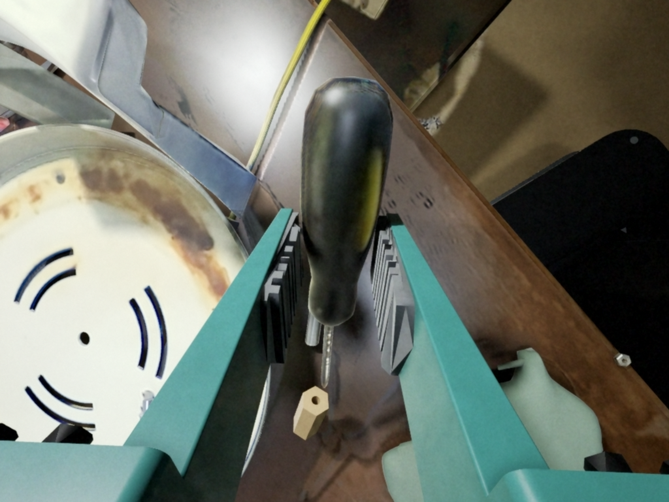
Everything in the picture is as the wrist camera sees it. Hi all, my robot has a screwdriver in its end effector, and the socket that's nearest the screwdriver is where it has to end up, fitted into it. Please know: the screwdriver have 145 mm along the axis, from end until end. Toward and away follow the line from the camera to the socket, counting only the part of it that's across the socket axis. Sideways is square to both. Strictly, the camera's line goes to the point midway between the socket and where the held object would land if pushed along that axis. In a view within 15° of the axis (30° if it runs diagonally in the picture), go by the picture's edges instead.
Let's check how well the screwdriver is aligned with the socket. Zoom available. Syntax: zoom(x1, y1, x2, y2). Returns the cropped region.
zoom(270, 330, 370, 430)
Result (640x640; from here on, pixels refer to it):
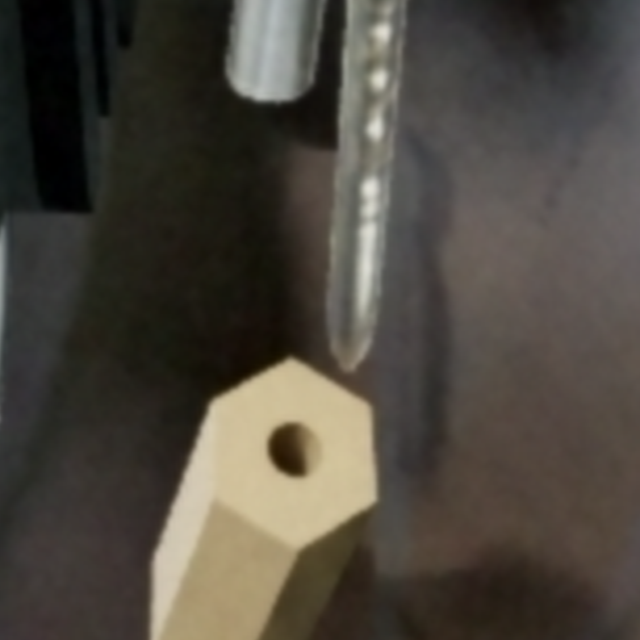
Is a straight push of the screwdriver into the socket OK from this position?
Not yet. Swing the screwdriver's rear end 9.9° right, pivoting on its leading end. Shift the screwdriver 1.2 mm left and 2.8 mm toward the camera. Then guide it straight in.
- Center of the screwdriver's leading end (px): (347, 364)
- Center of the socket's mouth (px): (294, 449)
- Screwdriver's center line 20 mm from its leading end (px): (362, 223)
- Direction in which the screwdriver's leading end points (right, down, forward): [-0.08, 0.84, 0.54]
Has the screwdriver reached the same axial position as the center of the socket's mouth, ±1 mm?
No
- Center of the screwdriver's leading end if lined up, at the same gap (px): (322, 386)
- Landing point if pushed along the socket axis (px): (319, 427)
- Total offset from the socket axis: 3.1 mm
